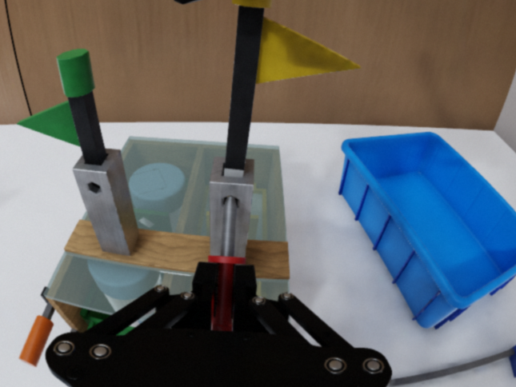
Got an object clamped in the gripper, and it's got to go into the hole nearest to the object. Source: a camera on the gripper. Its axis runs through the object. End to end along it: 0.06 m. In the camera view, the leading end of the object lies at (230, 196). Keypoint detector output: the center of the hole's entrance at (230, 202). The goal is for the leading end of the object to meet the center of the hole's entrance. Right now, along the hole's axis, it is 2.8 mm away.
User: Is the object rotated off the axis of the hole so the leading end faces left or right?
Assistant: Left

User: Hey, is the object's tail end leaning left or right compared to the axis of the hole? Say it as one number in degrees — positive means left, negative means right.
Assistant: -3

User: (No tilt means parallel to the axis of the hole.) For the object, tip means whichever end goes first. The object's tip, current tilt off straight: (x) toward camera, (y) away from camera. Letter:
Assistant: x

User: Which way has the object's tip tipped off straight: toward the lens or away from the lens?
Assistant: Toward the lens, by 35°.

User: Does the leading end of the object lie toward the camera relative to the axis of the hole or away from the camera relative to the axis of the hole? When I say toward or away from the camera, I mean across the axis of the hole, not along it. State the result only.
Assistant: Toward

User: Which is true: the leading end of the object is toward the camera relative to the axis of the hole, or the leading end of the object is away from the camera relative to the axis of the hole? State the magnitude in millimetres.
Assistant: Toward, 7 mm

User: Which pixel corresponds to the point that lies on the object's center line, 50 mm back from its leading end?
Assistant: (223, 308)

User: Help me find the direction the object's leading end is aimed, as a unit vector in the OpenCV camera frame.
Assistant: [0.07, -0.93, 0.35]

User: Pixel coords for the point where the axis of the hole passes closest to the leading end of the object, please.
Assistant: (230, 206)

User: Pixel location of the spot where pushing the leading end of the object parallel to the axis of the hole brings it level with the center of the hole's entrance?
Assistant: (231, 192)
